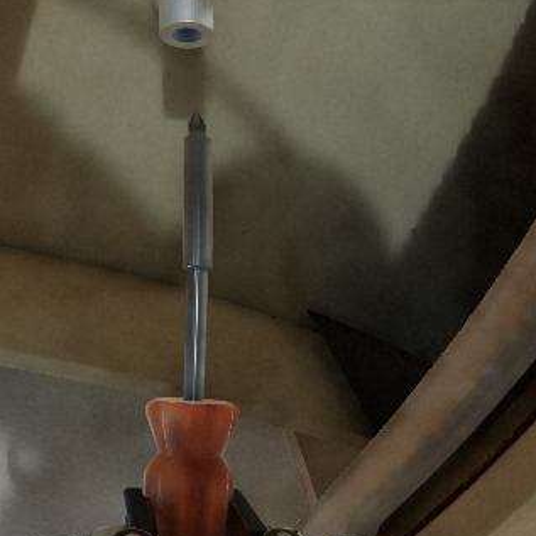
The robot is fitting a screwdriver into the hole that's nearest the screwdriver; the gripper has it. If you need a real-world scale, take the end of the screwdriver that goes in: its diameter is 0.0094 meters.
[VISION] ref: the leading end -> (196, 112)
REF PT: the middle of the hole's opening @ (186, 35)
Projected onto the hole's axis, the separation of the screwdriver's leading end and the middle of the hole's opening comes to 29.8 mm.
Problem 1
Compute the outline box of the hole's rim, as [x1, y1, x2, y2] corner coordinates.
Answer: [172, 27, 201, 42]
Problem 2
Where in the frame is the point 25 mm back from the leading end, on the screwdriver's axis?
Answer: (197, 174)
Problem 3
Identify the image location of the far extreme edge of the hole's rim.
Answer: (187, 42)
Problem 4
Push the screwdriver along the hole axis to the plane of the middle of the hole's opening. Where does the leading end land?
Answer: (193, 45)
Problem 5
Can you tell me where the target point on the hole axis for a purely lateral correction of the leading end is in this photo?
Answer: (189, 103)
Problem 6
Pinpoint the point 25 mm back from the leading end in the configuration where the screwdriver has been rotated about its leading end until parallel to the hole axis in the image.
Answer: (198, 176)
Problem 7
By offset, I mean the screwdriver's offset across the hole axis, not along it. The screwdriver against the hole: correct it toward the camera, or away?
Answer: toward the camera
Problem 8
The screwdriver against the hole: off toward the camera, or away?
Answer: away
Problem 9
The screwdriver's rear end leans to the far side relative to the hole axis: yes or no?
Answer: no
